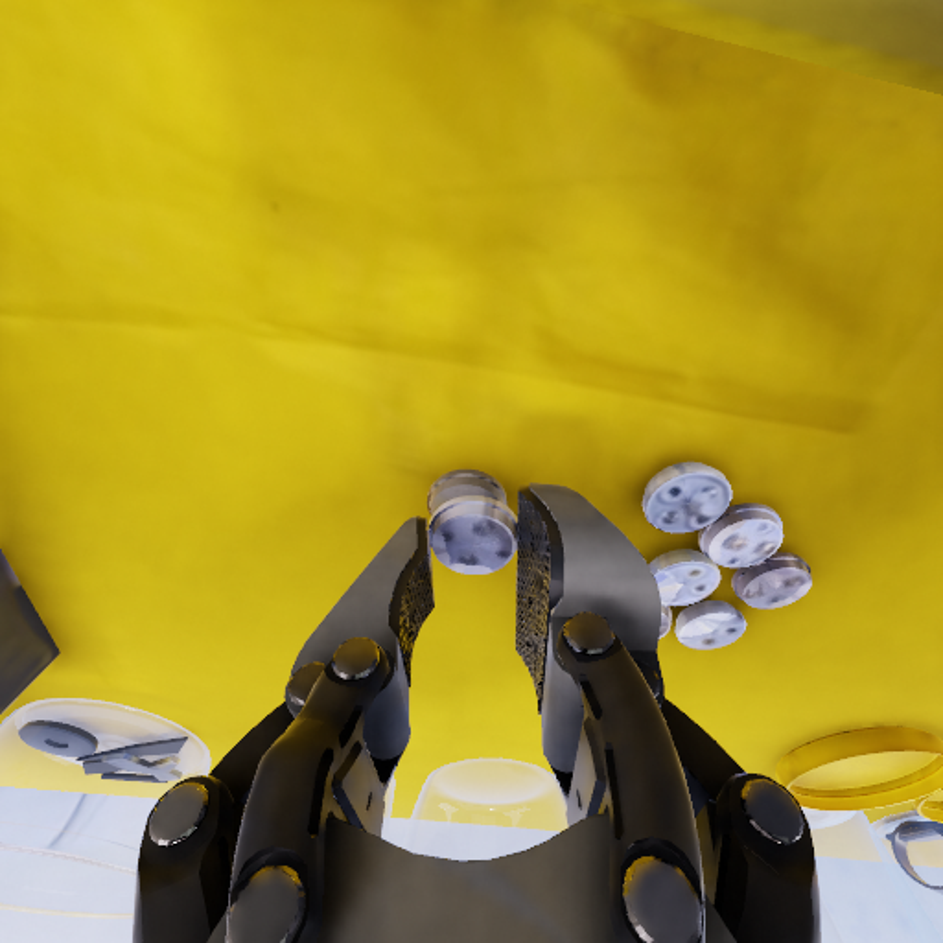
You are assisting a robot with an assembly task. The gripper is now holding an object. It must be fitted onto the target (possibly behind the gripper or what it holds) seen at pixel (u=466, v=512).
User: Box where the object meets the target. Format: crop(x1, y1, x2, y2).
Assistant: crop(370, 380, 570, 580)
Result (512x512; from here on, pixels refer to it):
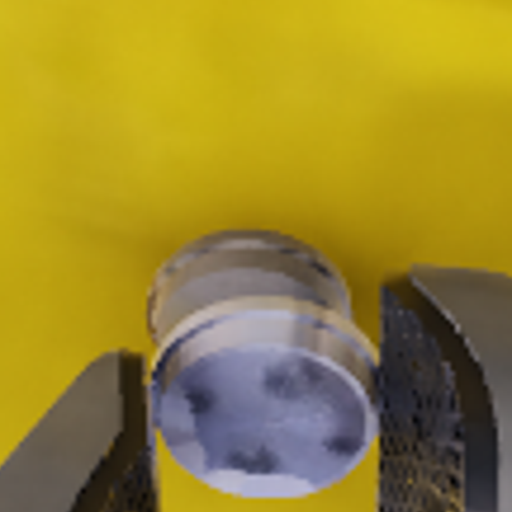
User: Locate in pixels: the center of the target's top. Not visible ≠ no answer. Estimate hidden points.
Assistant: (247, 340)
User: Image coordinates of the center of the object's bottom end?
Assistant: (268, 383)
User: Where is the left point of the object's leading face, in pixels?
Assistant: (151, 378)
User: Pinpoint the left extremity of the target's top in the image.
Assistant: (153, 337)
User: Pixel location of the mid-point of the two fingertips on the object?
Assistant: (266, 365)
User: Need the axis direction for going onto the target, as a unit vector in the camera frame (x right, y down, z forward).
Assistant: [0.02, -0.61, 0.79]
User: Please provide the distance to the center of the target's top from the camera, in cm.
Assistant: 14.8 cm
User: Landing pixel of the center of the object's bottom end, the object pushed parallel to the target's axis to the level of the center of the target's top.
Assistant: (270, 301)
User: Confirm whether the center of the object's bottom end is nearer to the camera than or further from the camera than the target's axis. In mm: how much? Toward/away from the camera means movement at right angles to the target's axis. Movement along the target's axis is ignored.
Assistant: 6.6 mm nearer
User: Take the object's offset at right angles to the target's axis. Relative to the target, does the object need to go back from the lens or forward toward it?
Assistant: Back from the lens, 6.6 mm.
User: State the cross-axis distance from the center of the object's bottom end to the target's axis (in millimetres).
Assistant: 7.1
